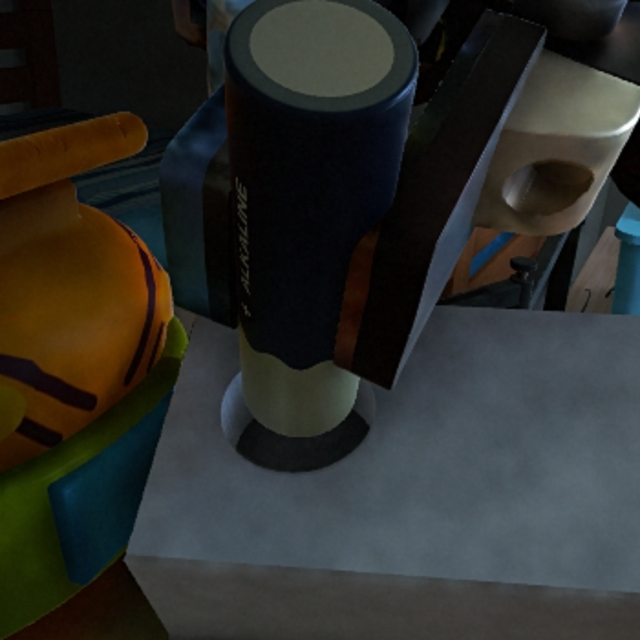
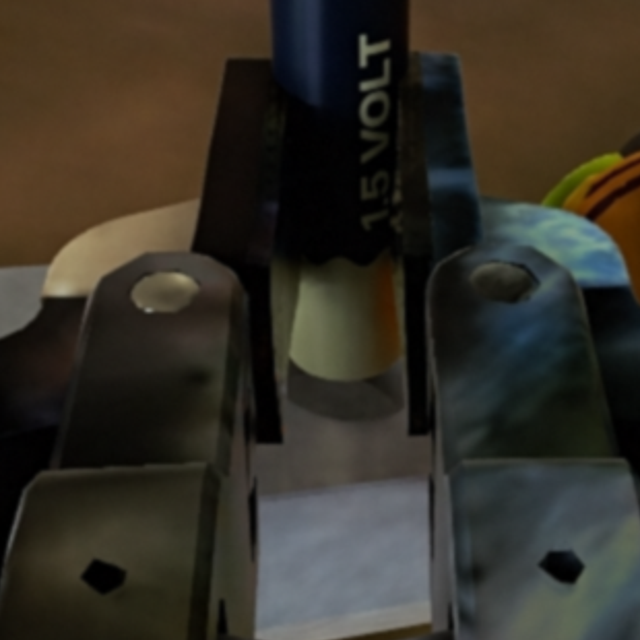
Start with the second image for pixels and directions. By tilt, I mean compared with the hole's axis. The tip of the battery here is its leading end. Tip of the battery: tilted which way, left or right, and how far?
10° to the right
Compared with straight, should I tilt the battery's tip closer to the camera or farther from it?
Farther from the camera.
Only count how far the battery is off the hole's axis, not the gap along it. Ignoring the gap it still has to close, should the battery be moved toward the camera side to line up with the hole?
No
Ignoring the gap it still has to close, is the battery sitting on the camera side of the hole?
Yes
